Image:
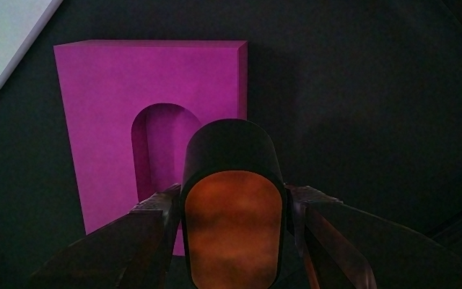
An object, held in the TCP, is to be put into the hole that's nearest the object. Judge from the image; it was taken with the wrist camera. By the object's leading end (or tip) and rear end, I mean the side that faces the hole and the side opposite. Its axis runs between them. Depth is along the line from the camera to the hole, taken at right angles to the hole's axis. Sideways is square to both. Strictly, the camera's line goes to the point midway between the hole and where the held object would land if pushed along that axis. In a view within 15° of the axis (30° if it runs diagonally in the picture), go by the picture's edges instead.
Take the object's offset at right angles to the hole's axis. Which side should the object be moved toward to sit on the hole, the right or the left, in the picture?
left
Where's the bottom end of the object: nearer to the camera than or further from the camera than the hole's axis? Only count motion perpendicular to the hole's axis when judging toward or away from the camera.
nearer
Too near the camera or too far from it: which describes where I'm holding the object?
Too near the camera.
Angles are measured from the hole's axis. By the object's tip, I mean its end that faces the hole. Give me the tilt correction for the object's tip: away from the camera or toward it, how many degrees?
Away from the camera, 5°
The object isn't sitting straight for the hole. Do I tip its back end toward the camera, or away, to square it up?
Toward
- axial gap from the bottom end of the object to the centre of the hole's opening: 1.85 cm
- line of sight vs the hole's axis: 31°
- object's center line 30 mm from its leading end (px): [233, 236]
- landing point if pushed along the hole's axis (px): [236, 168]
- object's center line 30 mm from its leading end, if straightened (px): [218, 223]
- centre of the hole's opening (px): [170, 170]
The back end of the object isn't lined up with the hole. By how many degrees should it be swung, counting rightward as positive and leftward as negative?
-14°
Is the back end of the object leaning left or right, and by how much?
Right, 14°
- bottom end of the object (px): [230, 186]
